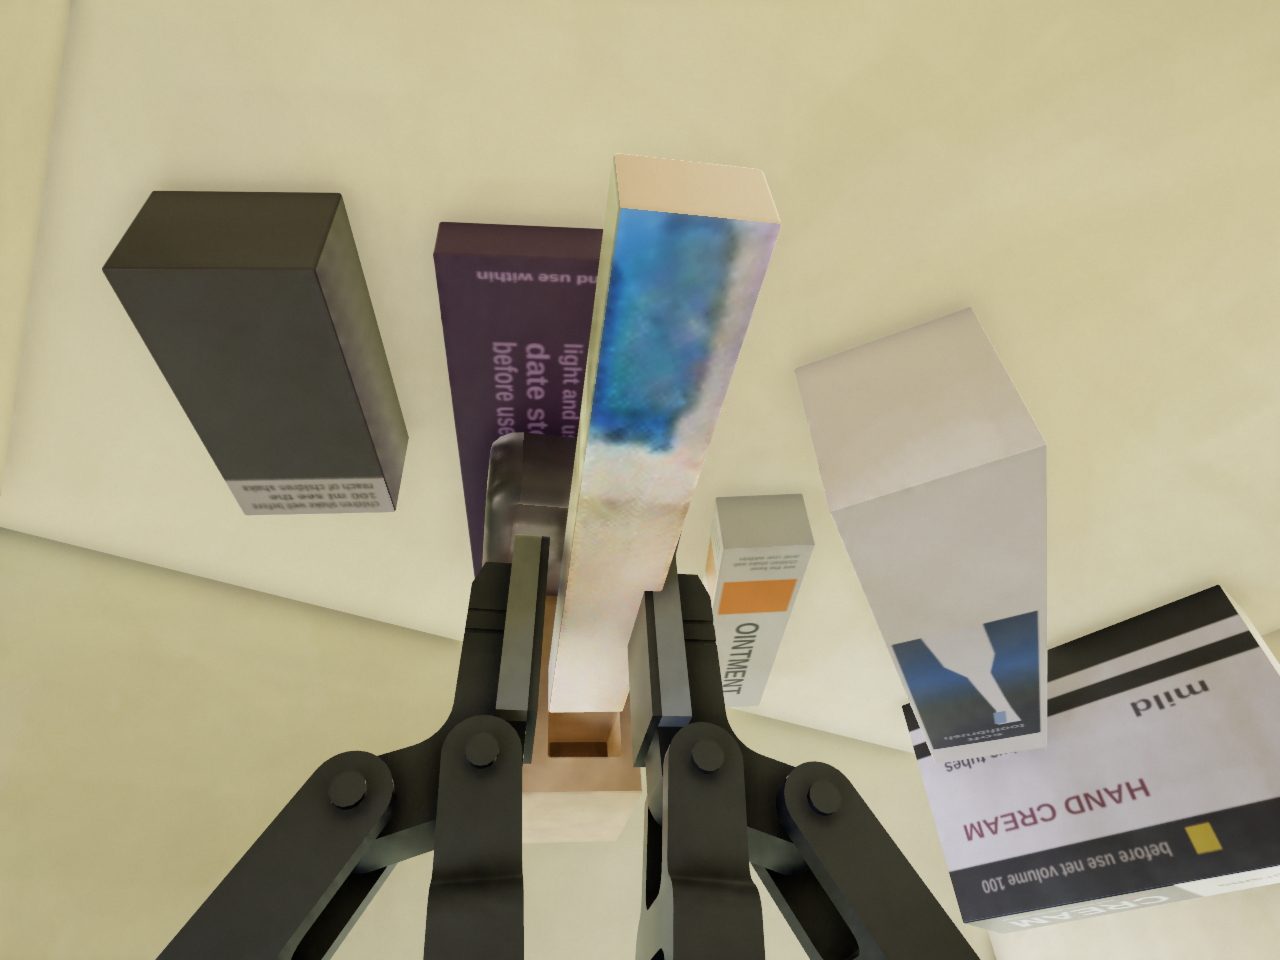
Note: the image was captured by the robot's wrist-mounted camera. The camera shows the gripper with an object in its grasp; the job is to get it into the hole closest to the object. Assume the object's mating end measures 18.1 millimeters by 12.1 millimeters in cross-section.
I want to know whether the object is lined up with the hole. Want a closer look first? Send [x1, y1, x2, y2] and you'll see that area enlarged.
[420, 480, 710, 770]
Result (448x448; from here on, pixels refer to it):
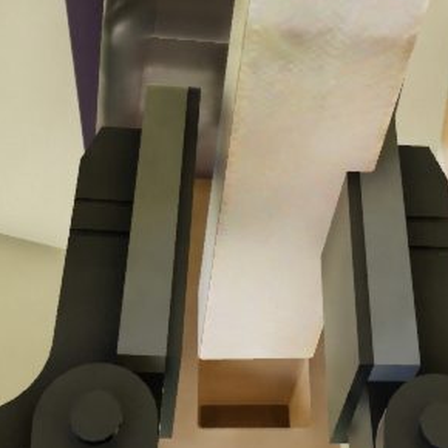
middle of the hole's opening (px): (254, 389)
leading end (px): (255, 323)
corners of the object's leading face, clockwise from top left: (198, 288), (309, 288), (313, 359), (198, 361)
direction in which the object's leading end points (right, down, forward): [-0.15, 0.64, 0.76]
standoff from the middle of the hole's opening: 16.5 mm
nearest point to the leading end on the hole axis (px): (265, 350)
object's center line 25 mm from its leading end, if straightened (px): (274, 250)
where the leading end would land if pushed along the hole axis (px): (244, 364)

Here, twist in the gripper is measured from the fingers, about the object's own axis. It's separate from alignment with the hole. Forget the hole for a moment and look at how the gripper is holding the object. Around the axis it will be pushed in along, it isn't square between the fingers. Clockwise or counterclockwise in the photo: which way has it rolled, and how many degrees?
counterclockwise, 3 degrees

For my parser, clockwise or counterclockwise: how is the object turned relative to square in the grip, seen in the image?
counterclockwise

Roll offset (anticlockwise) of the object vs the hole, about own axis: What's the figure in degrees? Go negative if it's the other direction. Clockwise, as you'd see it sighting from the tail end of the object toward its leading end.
1

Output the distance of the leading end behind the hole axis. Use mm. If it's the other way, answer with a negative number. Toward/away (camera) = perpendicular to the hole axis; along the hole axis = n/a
3.7

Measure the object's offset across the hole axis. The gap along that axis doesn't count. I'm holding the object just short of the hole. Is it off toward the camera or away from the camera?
It's off away from the camera.

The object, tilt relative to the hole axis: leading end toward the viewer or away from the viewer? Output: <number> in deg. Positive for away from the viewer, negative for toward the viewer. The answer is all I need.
0

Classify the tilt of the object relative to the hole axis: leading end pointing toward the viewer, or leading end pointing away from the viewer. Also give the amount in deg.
0°

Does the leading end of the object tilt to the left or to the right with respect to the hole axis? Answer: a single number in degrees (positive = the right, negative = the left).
1
